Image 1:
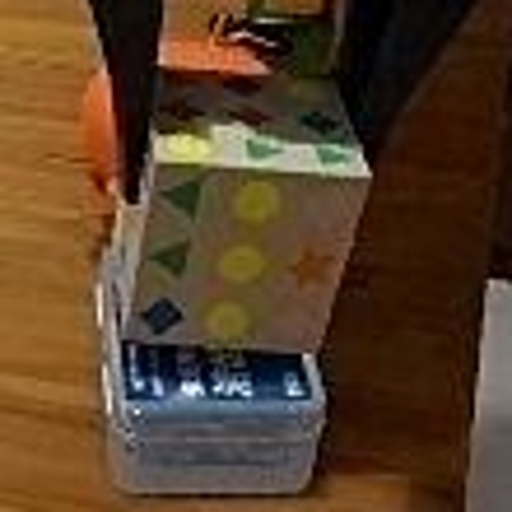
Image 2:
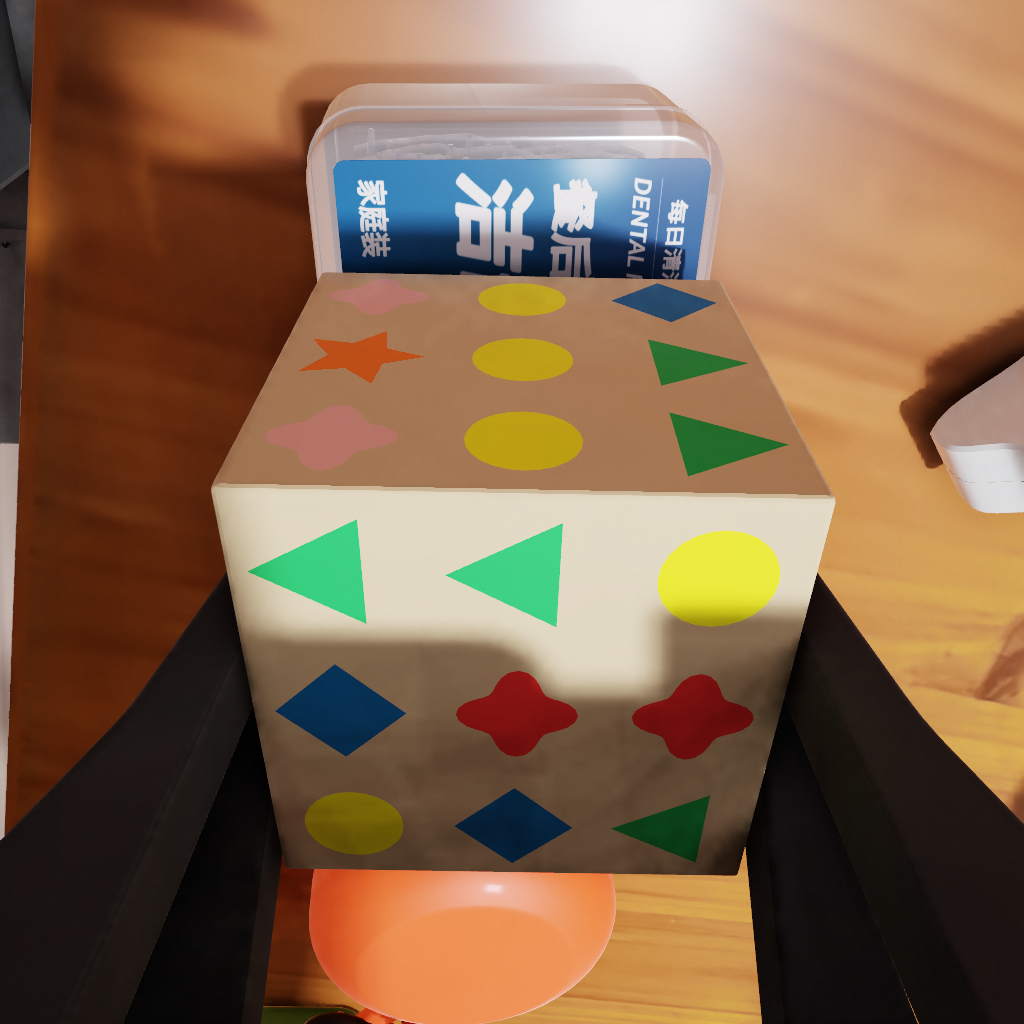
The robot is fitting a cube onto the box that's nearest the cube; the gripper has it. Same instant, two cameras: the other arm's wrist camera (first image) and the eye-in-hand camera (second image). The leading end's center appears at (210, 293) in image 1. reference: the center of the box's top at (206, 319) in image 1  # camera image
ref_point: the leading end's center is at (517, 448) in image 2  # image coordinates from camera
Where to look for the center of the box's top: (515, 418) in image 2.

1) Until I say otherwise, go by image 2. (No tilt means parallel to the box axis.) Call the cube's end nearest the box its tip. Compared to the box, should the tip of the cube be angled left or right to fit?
Left.
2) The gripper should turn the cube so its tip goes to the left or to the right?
So the tip goes to the left.
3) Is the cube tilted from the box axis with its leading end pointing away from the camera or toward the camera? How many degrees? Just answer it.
2° away
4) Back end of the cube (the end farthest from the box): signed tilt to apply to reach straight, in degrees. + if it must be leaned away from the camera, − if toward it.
2°
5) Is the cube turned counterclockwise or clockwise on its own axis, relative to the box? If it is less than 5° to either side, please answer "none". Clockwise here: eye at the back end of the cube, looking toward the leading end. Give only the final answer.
none
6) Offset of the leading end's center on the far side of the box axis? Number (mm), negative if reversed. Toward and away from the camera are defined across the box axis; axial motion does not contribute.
0.4
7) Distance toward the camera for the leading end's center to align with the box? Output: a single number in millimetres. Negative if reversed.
0.4
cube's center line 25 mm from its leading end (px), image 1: (227, 217)
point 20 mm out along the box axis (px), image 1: (213, 259)
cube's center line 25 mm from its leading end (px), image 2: (517, 544)
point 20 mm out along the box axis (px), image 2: (528, 487)
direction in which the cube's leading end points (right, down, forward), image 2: [0.00, -0.56, 0.83]
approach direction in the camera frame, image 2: [-0.09, -0.57, 0.82]
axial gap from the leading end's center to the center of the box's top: 8.4 mm
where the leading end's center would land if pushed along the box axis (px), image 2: (512, 421)
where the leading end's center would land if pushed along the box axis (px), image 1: (207, 318)
